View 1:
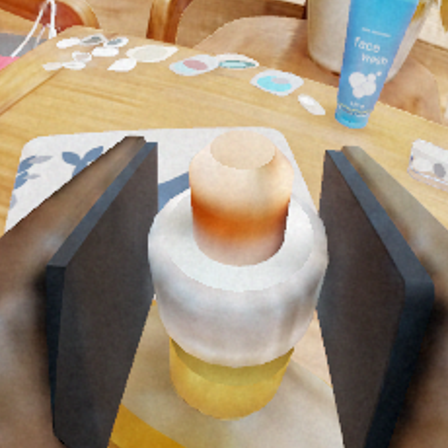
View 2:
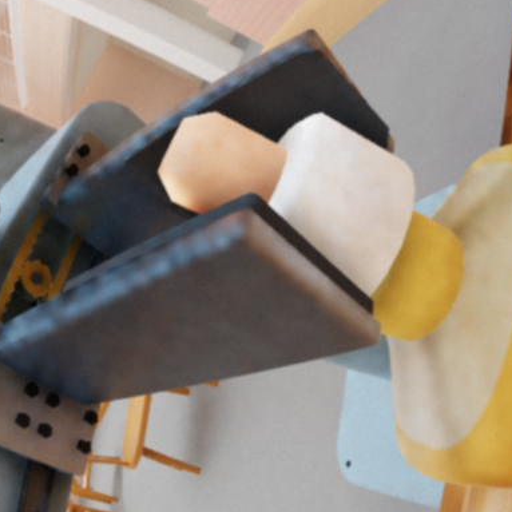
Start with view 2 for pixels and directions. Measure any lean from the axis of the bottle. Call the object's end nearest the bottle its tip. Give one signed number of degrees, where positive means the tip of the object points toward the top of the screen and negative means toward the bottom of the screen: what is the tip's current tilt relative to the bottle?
-2

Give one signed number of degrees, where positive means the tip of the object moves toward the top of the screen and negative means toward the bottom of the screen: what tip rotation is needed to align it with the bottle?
2

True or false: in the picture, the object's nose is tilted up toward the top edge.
False

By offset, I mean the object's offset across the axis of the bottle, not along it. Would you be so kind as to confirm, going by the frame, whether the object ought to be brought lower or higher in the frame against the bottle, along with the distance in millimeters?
Lower, 3.3 mm

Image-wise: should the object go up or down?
Down

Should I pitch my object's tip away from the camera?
Yes.

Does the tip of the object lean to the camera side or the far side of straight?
It leans to the camera side, by 5°.

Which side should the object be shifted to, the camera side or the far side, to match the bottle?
The far side, 4.0 mm.
